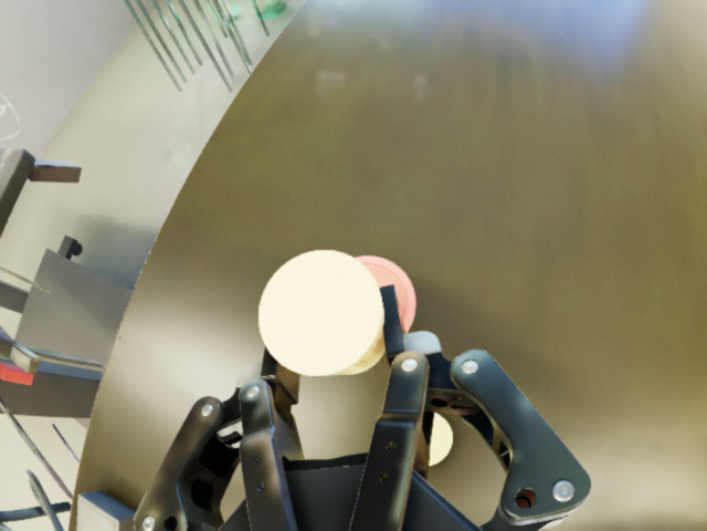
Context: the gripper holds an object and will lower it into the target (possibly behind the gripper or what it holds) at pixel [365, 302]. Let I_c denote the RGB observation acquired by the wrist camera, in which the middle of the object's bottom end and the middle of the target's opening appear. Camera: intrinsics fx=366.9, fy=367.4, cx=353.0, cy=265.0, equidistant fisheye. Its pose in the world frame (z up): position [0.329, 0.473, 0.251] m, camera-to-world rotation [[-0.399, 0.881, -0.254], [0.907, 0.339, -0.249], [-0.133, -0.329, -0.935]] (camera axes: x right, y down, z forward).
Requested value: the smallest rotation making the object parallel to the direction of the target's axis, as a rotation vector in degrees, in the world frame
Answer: [-5, 0, 0]
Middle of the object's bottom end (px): (349, 335)
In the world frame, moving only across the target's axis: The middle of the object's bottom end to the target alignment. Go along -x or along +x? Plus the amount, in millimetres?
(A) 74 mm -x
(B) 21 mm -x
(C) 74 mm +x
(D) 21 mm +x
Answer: B
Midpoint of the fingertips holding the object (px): (337, 310)
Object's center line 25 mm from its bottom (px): (336, 325)
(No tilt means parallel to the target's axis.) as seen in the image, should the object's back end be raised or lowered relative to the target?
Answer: it should be lowered.
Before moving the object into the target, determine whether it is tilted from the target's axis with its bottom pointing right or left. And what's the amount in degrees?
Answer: 5° right
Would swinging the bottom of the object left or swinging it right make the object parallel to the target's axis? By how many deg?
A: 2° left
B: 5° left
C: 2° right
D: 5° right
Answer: B
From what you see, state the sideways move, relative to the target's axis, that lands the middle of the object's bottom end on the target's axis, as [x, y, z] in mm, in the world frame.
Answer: [-21.4, -2.8, 0.0]
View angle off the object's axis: 16°
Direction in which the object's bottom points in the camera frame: [0.21, 0.35, 0.91]
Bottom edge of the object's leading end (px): (349, 374)
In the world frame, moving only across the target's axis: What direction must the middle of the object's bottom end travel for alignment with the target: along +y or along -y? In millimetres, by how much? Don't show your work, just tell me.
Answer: 3 mm -y
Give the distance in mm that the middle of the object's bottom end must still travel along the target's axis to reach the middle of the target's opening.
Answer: Hard to tell when looking along the axis: roughly 11 to 32 mm. A look from the side would help.
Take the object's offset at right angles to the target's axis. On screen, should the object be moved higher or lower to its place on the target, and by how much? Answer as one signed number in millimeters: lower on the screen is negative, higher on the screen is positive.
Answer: +21 mm
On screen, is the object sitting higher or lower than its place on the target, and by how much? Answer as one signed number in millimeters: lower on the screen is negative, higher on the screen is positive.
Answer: -21 mm
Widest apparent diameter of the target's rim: 84 px
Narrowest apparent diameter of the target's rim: 81 px
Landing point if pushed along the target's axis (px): (354, 340)
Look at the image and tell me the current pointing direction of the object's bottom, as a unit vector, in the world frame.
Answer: [-0.01, 0.08, -1.00]
